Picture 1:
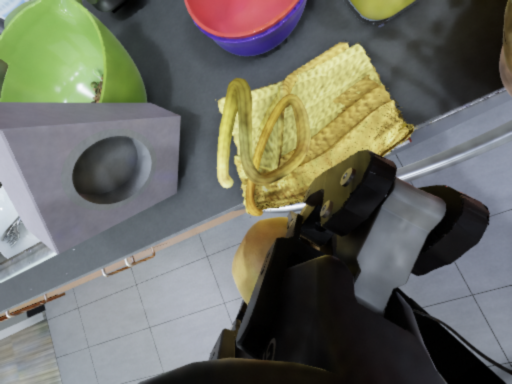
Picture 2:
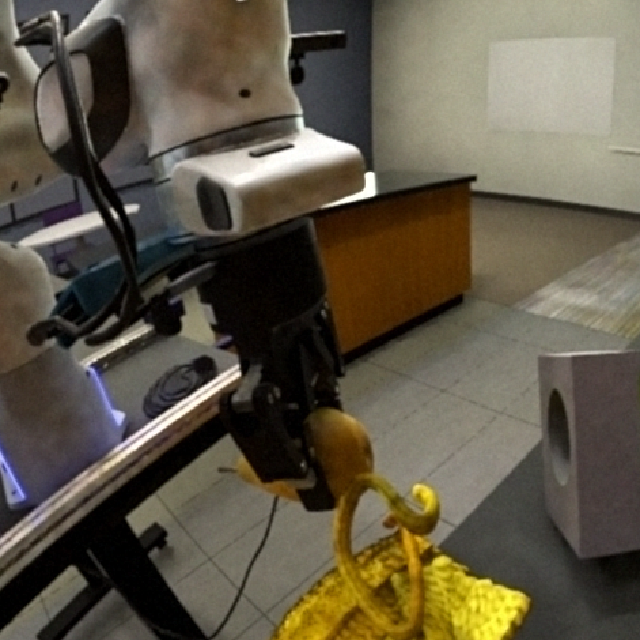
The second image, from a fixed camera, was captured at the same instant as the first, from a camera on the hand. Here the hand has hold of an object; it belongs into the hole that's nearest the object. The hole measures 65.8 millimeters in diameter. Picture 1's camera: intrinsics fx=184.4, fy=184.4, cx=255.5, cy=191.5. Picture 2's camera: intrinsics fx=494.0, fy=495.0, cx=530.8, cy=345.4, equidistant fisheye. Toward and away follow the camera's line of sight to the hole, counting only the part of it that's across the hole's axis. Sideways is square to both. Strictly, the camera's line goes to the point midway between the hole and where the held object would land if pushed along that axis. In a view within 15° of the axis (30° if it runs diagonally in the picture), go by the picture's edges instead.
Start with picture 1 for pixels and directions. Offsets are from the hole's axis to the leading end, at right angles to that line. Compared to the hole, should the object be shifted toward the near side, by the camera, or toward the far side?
Toward the near side, 3 mm.
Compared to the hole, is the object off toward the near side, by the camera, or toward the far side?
Toward the far side, 3 mm.
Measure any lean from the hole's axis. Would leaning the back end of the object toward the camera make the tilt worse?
No
